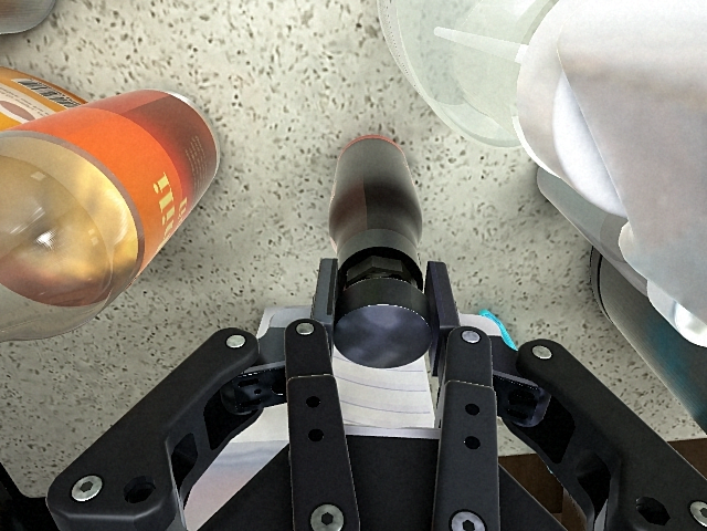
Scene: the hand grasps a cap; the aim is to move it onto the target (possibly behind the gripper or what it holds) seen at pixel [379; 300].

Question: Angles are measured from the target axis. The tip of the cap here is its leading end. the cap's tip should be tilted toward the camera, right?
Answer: no
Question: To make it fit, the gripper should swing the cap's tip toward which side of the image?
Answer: Left
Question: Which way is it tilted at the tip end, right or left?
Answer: right
